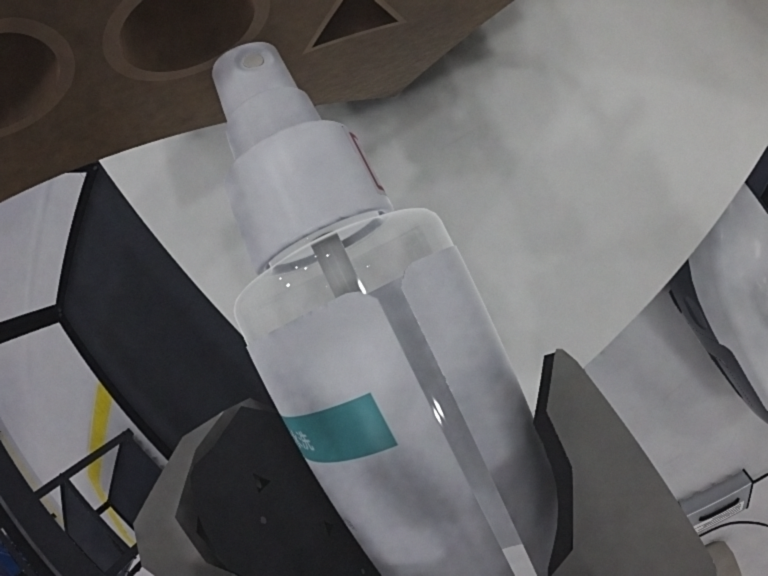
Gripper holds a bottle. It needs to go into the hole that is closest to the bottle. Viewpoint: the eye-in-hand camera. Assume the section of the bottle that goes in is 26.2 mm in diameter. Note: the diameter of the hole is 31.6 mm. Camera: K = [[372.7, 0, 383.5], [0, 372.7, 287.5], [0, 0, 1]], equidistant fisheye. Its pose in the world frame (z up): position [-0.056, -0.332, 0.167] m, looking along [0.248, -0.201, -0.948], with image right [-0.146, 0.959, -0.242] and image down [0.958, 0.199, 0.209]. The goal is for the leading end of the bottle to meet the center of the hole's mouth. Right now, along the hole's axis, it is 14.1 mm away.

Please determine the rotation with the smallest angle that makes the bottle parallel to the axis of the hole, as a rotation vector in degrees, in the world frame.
[-3, 5, -6]

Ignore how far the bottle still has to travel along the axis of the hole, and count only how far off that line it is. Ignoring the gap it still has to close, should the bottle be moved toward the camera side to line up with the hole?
Yes

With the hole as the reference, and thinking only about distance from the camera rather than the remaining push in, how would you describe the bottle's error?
Further from the camera than the target

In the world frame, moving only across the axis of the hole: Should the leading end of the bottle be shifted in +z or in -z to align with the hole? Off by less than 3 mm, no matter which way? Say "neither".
+z

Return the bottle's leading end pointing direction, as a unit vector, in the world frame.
[-0.79, -0.60, -0.10]

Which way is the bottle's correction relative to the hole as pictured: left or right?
Left

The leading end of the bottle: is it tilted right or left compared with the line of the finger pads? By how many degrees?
left, 3 degrees

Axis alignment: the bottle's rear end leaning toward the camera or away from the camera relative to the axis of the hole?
toward

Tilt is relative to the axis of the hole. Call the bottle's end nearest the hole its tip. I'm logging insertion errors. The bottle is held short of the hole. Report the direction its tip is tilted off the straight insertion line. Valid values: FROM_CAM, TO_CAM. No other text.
FROM_CAM

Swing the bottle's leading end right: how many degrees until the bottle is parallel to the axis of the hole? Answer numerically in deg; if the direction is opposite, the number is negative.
3

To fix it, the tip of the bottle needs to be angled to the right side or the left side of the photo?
It needs to be angled to the right side.

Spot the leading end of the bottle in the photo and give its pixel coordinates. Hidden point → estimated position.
(244, 62)

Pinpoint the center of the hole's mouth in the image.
(187, 29)

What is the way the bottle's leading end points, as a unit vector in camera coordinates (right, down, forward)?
[-0.44, -0.90, 0.02]

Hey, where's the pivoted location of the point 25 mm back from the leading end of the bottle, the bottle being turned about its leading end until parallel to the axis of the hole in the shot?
(279, 161)

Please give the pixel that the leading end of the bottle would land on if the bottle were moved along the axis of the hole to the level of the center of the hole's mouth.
(229, 18)
